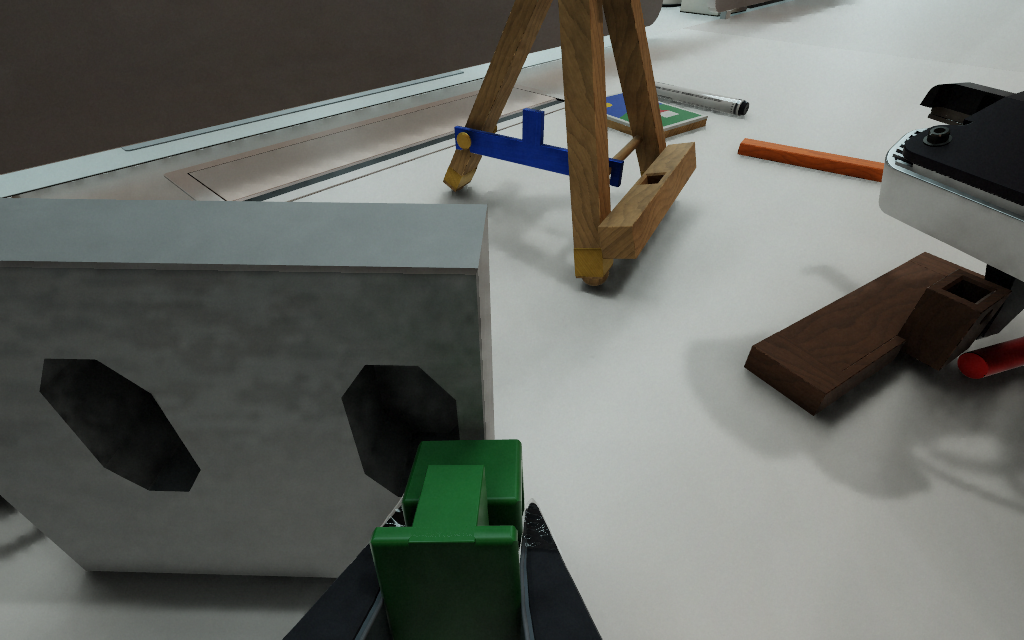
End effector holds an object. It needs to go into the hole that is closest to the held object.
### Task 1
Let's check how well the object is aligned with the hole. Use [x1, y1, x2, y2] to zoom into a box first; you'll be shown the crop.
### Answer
[340, 200, 780, 640]
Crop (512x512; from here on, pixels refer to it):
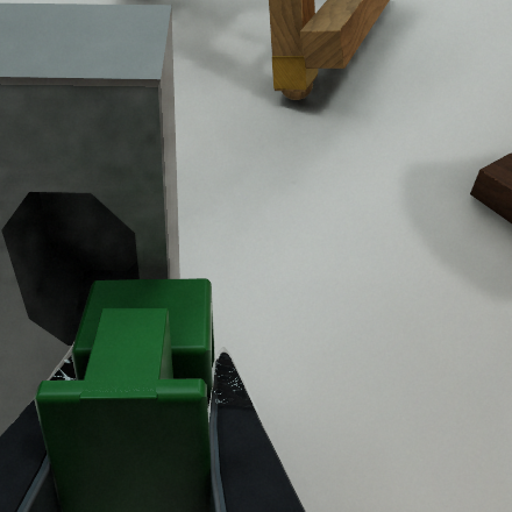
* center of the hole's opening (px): [77, 279]
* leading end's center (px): [157, 333]
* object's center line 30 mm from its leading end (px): [137, 482]
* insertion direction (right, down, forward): [0.03, -0.62, 0.78]
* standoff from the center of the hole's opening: 0.005 m
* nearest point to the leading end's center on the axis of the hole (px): [72, 302]
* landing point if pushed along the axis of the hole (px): [159, 309]
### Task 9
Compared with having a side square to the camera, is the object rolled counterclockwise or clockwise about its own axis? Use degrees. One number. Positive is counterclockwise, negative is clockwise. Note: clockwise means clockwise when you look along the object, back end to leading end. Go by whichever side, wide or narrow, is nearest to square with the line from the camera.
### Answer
10
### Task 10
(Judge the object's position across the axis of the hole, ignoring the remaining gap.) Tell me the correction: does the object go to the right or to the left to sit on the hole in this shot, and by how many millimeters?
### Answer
To the left, 17 millimeters
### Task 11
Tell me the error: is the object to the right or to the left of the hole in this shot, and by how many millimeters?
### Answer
To the right, 17 millimeters
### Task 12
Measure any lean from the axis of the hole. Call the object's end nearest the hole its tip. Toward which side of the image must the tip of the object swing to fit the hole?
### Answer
Left
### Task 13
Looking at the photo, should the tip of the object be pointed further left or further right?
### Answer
It should be pointed further left.
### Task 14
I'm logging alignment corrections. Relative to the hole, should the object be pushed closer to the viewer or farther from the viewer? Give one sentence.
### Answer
It should be pushed closer to the viewer.
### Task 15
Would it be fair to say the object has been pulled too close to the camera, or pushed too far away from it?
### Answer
pushed
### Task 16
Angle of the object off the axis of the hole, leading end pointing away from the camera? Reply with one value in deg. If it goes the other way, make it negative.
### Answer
13
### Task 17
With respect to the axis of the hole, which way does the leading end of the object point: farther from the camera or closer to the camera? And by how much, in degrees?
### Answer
farther, 13 degrees
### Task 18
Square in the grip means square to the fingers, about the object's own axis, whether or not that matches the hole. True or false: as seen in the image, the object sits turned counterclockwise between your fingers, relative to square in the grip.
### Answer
True
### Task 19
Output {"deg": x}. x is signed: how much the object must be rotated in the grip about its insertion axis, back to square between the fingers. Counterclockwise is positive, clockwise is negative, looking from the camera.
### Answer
{"deg": -3}
